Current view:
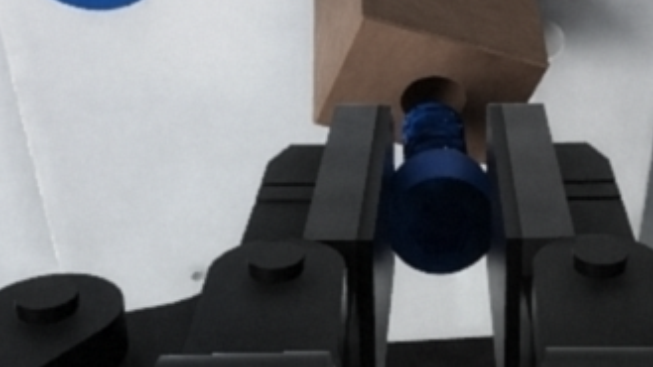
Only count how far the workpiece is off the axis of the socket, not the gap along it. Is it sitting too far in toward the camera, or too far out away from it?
Too far out away from it

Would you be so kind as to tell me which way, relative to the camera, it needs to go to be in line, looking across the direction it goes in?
Toward the camera

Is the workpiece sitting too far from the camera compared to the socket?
Yes

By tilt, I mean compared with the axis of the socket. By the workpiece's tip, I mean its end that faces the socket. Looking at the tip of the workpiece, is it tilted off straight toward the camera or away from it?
Away

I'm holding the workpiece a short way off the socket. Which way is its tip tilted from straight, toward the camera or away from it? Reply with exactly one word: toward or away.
away

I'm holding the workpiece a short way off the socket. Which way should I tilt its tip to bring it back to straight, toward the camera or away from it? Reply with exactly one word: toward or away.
toward
